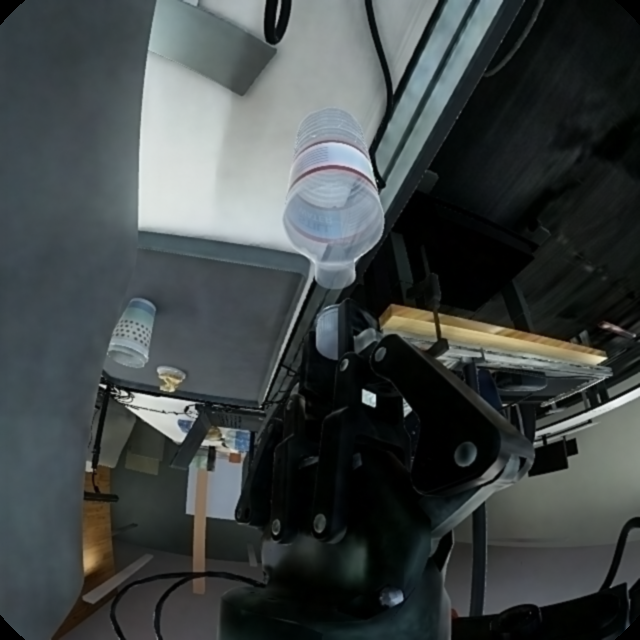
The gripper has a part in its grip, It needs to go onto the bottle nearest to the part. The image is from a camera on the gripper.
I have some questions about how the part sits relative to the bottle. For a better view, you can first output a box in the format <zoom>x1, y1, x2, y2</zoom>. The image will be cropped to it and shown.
<zoom>240, 250, 390, 400</zoom>
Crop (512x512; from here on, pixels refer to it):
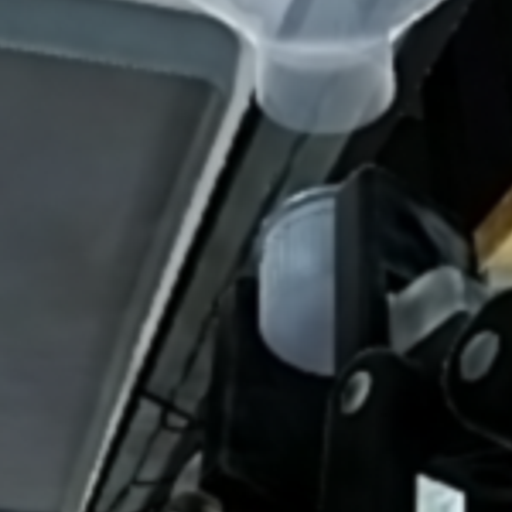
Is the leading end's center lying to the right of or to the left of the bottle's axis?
right
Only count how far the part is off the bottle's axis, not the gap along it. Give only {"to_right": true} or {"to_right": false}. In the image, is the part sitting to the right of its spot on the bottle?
{"to_right": true}
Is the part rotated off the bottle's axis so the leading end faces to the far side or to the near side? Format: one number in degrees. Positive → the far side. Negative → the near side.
+13
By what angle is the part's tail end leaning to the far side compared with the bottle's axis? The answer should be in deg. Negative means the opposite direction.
-13
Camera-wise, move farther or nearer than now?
Nearer
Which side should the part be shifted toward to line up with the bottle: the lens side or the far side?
the lens side
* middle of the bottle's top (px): (323, 36)
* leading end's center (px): (341, 247)
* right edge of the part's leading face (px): (428, 243)
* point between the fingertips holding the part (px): (343, 259)
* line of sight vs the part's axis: 46 deg
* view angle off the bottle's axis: 48 deg
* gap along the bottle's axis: 34.6 mm
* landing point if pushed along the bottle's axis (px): (336, 78)
